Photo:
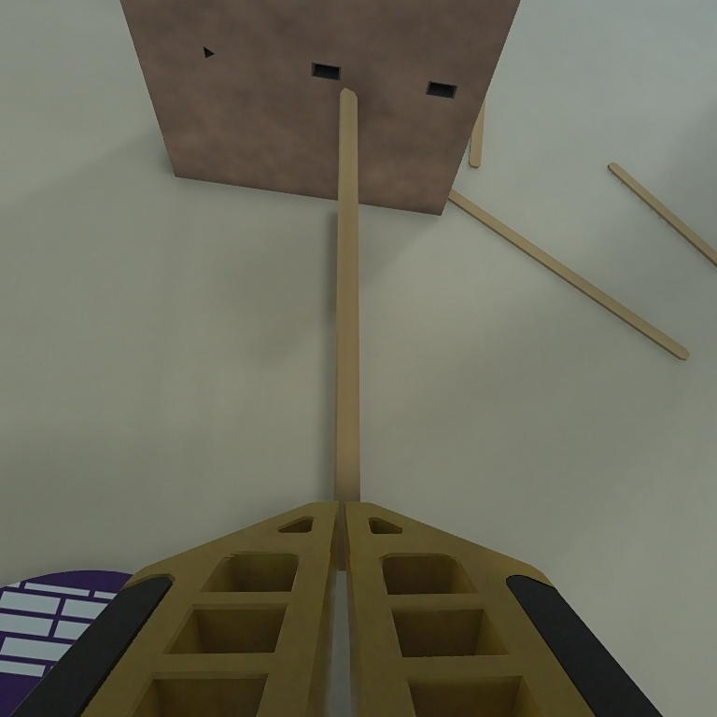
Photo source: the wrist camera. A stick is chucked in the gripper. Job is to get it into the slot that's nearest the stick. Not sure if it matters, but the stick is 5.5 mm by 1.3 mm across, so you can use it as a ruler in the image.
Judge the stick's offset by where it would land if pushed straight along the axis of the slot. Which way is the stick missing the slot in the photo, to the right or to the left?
It's missing it to the right.
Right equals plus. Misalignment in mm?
8 mm
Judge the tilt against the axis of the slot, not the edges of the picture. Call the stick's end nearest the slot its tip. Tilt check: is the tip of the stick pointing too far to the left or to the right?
left
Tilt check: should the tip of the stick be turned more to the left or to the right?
right
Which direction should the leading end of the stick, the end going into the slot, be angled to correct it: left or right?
right
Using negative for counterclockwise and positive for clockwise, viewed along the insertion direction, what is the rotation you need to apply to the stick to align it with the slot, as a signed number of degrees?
-21.2°
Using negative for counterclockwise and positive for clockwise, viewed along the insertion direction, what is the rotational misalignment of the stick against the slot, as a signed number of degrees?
+21.2°
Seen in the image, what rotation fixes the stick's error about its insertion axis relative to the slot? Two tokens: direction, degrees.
anticlockwise 21.2
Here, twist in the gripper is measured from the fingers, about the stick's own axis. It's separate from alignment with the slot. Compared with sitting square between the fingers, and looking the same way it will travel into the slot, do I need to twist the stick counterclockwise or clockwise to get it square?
counterclockwise
